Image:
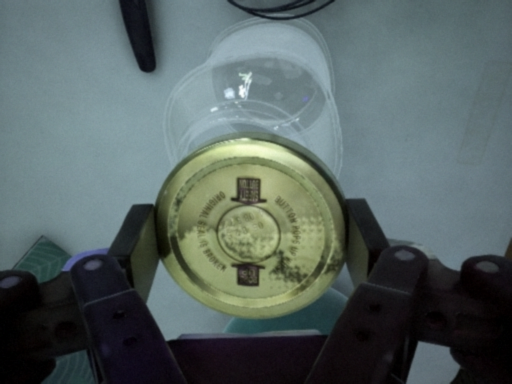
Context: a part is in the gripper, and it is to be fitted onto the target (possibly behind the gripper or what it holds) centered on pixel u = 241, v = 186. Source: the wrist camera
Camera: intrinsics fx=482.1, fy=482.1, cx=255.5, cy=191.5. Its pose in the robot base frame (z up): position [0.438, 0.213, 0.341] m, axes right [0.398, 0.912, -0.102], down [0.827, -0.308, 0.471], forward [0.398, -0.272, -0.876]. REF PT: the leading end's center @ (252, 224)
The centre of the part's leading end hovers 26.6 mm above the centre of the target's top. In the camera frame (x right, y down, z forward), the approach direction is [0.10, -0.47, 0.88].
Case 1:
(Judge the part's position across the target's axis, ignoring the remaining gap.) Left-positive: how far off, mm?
-7.5 mm
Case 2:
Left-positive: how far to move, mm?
7.5 mm
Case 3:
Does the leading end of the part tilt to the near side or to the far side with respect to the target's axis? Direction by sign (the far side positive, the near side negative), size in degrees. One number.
7.8
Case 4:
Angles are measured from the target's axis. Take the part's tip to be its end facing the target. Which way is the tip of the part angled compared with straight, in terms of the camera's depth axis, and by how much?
Away from the camera, 7.8°
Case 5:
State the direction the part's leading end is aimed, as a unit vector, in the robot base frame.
[0.13, -0.05, -0.99]
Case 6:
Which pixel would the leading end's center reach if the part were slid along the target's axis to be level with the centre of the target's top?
(259, 188)
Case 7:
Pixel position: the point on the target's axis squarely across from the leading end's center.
(231, 221)
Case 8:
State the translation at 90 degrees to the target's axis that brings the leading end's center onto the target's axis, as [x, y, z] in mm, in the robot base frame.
[-3.7, -6.6, 0.0]
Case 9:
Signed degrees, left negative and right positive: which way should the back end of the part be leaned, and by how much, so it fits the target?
+1.9°
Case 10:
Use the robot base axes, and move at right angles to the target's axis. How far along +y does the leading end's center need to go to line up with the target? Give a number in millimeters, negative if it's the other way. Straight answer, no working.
-6.6
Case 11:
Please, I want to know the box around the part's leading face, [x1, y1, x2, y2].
[159, 131, 348, 305]
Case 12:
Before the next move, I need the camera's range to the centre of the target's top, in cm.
19.2 cm
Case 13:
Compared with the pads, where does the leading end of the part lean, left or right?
right
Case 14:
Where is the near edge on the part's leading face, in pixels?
(275, 134)
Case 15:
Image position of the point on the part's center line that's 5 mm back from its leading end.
(250, 230)
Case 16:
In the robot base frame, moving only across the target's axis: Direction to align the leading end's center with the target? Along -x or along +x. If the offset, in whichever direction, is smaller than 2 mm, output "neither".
-x
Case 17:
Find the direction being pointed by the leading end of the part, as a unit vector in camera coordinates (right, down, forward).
[0.11, -0.34, 0.93]
